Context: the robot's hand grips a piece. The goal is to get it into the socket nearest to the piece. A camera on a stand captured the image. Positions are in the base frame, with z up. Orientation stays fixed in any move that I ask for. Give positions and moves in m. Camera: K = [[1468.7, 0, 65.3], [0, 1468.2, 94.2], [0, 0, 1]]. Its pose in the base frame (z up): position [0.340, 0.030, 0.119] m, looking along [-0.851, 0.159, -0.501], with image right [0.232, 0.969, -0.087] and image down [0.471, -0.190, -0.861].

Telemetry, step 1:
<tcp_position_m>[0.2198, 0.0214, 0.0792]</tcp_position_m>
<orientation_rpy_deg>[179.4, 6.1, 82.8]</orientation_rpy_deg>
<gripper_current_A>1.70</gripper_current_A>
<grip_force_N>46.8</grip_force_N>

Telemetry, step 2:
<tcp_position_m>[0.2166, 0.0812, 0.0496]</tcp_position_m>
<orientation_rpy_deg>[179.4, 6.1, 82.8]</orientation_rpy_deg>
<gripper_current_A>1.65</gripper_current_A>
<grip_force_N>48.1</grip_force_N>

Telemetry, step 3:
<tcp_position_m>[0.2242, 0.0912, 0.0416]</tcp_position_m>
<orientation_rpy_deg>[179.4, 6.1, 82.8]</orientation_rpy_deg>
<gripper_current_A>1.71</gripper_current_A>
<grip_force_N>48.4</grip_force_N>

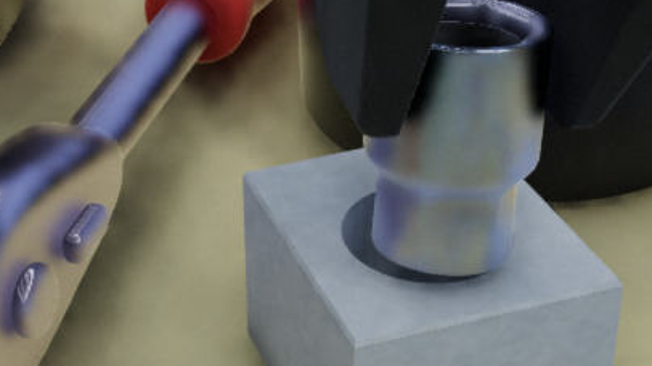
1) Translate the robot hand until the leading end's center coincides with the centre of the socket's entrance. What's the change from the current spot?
[-0.0042, 0.0004, -0.0014]
